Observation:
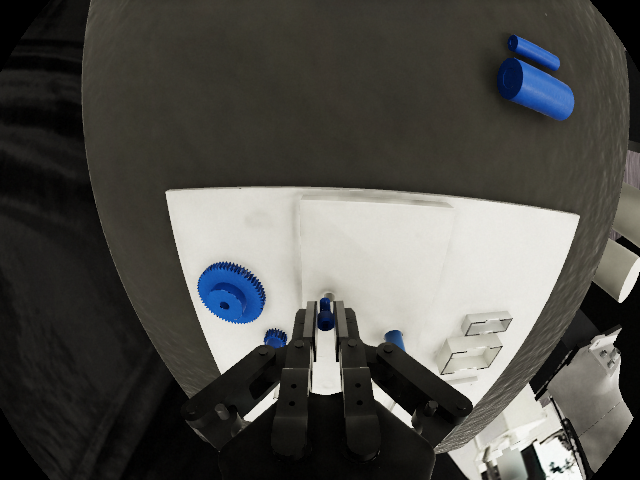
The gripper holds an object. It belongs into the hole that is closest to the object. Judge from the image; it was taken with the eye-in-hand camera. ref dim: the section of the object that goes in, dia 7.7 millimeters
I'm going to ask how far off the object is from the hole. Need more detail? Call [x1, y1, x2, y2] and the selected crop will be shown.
[290, 250, 390, 350]
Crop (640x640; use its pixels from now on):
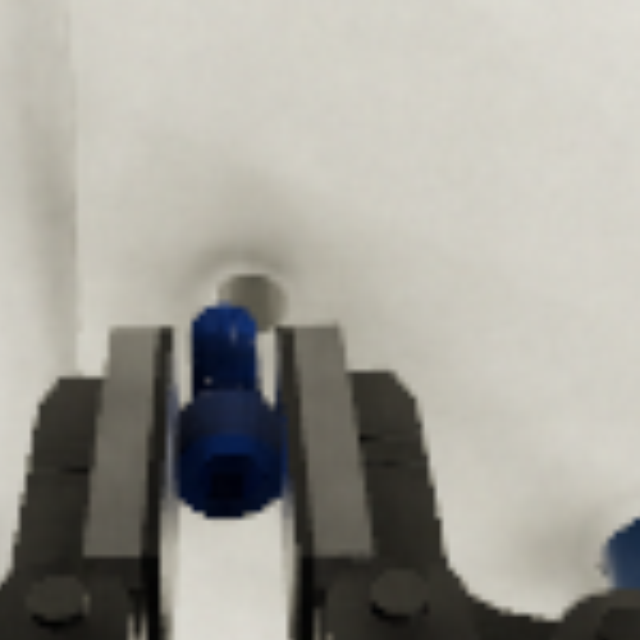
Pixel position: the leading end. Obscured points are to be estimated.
[223, 329]
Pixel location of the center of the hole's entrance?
[249, 306]
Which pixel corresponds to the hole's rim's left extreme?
[211, 303]
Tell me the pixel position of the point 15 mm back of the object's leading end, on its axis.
[226, 409]
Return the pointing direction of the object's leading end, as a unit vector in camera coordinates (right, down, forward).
[-0.01, -0.37, 0.93]
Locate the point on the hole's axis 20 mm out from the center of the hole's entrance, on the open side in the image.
[242, 420]
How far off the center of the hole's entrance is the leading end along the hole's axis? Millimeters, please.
4 mm
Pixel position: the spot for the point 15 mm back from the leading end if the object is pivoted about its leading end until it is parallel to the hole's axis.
[215, 416]
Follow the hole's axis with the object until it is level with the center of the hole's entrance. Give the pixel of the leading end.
[224, 306]
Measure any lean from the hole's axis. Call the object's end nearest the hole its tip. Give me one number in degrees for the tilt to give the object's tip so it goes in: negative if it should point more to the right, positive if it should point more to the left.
-4°
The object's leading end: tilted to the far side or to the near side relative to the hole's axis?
Far side
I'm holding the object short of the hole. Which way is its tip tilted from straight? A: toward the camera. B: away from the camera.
B
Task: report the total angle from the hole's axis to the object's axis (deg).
6
